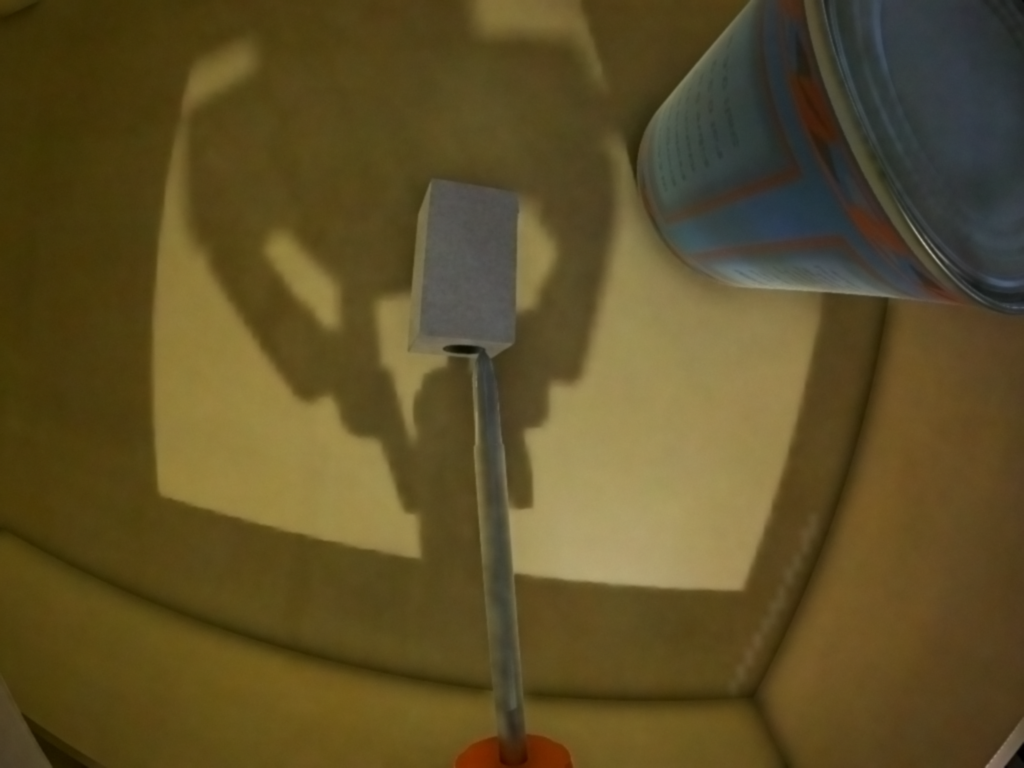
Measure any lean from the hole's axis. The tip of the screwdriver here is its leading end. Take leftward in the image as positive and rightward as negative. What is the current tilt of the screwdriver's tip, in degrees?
5°
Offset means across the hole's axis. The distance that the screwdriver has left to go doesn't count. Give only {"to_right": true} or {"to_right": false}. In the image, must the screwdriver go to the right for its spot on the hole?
{"to_right": false}
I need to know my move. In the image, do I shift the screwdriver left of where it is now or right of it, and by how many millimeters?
Left of it, 4.3 mm
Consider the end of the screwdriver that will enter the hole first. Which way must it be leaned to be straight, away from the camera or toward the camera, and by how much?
Toward the camera, 2°
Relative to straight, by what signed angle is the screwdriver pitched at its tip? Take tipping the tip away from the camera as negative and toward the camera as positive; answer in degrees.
-2°
